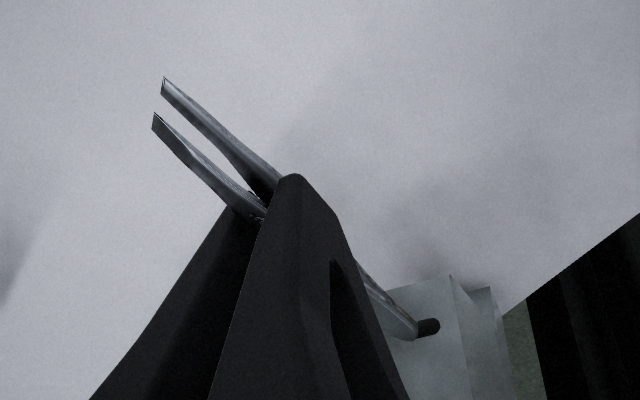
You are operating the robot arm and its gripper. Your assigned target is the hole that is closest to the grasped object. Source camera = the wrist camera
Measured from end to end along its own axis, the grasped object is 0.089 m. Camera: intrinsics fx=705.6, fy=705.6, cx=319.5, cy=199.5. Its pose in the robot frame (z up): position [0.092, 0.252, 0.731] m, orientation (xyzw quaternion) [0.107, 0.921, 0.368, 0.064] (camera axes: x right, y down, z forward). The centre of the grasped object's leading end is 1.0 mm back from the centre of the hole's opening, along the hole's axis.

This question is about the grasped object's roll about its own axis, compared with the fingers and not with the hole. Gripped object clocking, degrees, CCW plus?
-8°

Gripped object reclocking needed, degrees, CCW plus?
+8°

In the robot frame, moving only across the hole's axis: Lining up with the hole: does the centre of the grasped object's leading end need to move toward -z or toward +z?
-z

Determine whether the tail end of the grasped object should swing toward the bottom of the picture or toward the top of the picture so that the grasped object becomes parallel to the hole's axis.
down

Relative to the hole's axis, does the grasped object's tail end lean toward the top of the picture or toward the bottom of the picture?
up

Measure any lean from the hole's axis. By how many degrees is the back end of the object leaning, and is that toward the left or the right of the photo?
4°, toward the left.

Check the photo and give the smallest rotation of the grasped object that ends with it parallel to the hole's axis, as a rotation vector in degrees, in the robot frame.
[-7, -2, -3]

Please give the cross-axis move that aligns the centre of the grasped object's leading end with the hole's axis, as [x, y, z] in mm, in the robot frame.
[-2.3, -1.1, -1.8]

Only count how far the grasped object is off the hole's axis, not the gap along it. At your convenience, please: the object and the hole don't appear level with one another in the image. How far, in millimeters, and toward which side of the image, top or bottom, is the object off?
Toward the bottom, 2.1 mm

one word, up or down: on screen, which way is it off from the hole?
down

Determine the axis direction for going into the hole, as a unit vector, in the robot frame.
[-0.19, 0.93, -0.32]

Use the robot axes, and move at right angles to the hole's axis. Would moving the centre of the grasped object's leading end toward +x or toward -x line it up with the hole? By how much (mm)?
-x, 2.3 mm

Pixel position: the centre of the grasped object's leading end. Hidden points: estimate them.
[411, 338]

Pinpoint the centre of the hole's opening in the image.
[422, 328]

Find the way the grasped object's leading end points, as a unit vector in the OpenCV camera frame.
[0.48, 0.50, 0.73]

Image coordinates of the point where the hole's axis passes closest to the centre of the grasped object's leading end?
[420, 327]

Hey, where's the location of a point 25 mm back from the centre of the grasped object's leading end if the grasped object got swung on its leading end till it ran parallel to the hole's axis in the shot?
[370, 305]

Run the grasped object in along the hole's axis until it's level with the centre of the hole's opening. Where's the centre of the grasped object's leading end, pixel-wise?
[413, 339]
